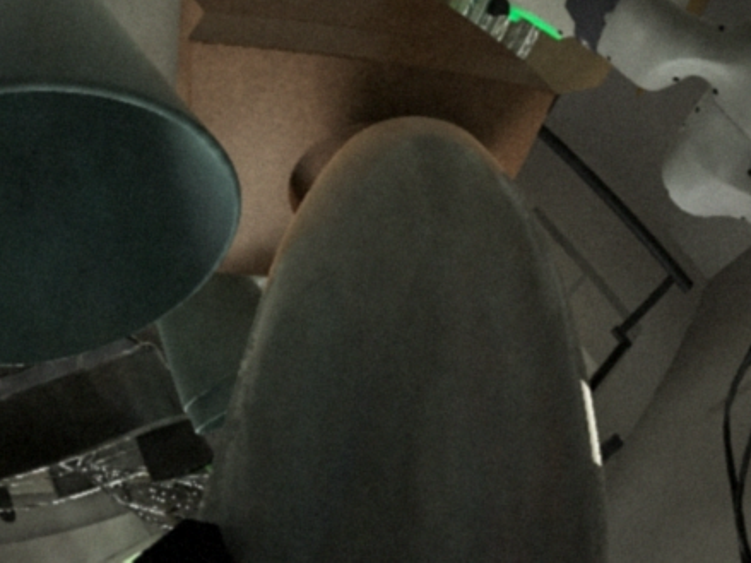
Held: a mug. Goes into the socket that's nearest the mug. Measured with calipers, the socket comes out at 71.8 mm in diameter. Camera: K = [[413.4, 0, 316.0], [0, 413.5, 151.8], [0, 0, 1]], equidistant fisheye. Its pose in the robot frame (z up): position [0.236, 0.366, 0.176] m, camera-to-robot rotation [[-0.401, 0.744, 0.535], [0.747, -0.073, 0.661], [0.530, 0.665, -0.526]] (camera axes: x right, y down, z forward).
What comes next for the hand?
Swing the mug's tail end 11° right, pivoting on its leading end. Shift the mug 16.9 mm left and 12.2 mm farther from the camera. Then push it straight in.

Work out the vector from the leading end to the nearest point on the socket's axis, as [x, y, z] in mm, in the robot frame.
[20.3, -4.0, -2.6]

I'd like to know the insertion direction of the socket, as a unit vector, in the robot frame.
[0.00, 0.55, -0.84]

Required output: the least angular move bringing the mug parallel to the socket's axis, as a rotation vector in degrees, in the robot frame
[-7, -7, -5]
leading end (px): (411, 178)
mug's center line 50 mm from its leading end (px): (413, 292)
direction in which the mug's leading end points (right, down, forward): [0.14, -0.66, 0.74]
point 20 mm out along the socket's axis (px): (378, 226)
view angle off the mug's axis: 45°
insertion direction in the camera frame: [-0.03, -0.60, 0.80]
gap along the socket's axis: 11.4 mm
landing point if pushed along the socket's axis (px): (405, 160)
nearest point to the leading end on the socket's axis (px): (375, 210)
